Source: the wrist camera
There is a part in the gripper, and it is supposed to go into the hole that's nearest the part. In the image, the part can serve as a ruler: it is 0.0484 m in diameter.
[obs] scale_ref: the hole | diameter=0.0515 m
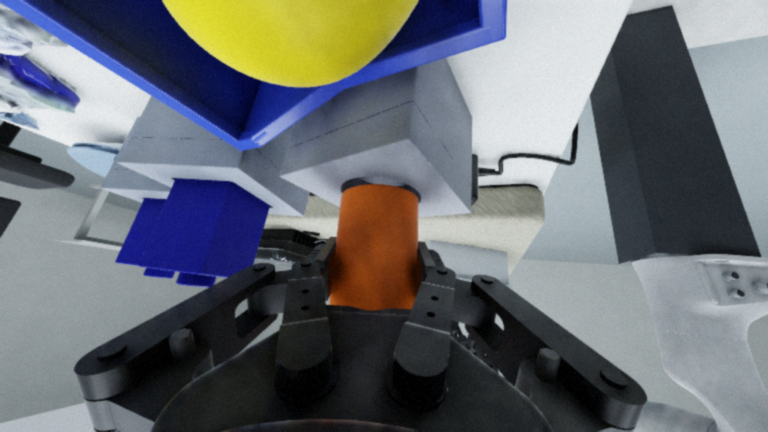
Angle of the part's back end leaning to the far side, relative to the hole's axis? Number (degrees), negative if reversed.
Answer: +1
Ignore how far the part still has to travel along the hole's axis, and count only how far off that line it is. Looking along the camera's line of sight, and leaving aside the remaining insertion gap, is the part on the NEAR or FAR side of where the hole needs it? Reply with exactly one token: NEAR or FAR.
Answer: NEAR
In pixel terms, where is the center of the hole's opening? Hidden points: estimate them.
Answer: (380, 196)
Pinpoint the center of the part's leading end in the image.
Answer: (379, 199)
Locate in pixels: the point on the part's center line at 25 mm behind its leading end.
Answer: (377, 238)
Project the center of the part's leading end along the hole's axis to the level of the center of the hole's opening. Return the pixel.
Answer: (380, 193)
